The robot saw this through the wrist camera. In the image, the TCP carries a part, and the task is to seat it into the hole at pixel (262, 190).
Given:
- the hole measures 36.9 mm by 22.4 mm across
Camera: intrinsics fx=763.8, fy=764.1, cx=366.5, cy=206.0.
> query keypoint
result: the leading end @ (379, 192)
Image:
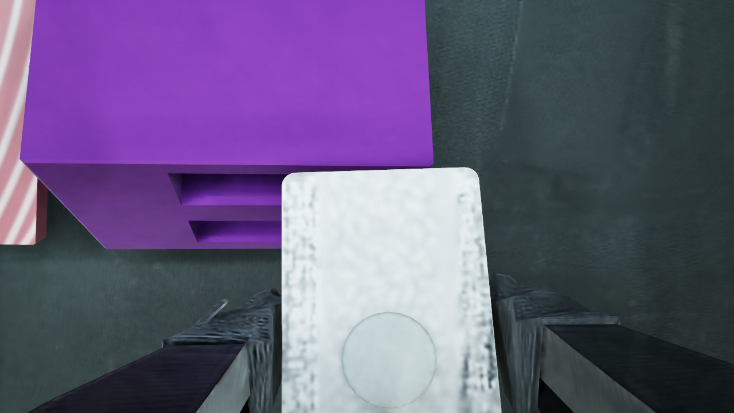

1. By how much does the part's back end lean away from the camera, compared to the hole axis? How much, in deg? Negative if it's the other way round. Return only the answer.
-5

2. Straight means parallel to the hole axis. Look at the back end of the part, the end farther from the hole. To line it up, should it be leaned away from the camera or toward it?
Away

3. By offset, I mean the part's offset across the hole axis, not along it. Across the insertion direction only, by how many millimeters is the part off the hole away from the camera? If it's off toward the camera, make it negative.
-13.4 mm

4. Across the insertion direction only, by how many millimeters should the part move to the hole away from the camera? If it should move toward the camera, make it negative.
+13.4 mm

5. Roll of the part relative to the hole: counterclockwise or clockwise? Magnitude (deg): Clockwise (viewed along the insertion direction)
Counterclockwise, 7 deg

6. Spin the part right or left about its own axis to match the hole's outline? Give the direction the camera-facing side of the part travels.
Right
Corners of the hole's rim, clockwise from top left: (167, 173), (353, 174), (344, 205), (181, 205)
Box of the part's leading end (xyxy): [283, 166, 476, 214]
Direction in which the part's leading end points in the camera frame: [-0.03, -0.93, 0.36]
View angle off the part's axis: 68 deg
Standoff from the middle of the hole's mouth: 4.7 mm
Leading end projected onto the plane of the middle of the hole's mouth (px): (378, 169)
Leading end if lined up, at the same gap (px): (262, 211)
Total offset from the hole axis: 27.4 mm
